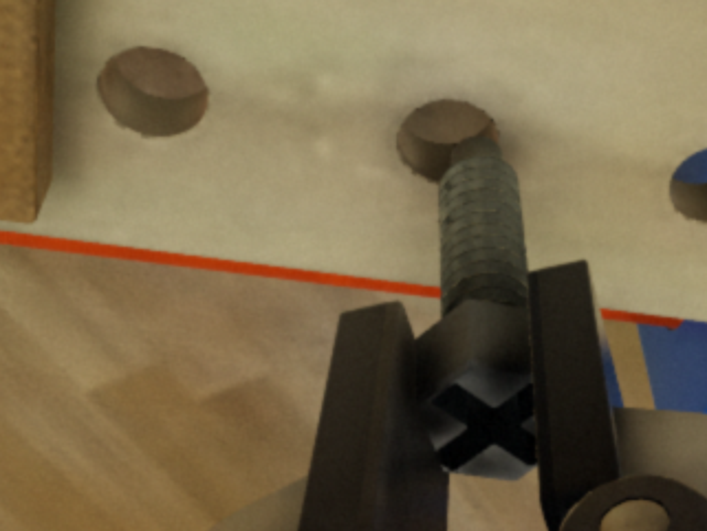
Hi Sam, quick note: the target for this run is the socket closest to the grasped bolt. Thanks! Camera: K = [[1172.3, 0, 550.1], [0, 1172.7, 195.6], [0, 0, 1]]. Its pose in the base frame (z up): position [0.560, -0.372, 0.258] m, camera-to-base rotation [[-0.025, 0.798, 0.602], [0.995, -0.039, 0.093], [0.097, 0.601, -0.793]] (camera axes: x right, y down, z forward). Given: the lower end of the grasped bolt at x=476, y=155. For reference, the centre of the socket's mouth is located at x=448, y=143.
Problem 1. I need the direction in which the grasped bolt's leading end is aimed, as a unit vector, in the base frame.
[0.01, 0.01, -1.00]
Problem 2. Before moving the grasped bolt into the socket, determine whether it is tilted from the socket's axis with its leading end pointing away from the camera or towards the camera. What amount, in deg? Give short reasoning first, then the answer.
If it were straight, the grasped bolt would be seen about 35° from end-on
It's seen about 35° from end-on
Its tail end leans 35 - 35 = 0°
So: 0°
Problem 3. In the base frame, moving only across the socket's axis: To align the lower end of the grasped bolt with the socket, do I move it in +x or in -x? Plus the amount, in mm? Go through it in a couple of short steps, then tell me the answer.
Move right ≈ -3.9 mm, along [-0.03, 1.00, 0.00]
Move away from the camera ≈ -2.1 mm, along [1.00, 0.03, 0.00]
x: -3.9 × -0.03 + -2.1 × 1.0 = -2.0 mm
So: 2.0 mm -x
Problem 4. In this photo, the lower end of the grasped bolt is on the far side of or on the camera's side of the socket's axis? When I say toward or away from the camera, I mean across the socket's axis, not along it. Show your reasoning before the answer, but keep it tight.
Leading end at x=476, y=155, socket at x=448, y=143
Gap along the axis ≈ 0.4 mm
Pushed straight in, it lands at x=476, y=154
Its miss has a component of 12.4 px away from the camera
Scale that way ≈ 5.8 px/mm
Offset = 12.4 / 5.8 = 2.1 mm
So: far side
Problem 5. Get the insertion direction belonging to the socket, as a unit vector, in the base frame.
[0.00, 0.00, -1.00]
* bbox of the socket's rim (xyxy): [398, 101, 498, 183]
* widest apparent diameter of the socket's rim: 100 px
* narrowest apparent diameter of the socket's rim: 82 px
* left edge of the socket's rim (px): x=398, y=146
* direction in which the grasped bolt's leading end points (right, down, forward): [-0.09, -0.59, 0.80]
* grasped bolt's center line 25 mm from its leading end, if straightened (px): x=486, y=270
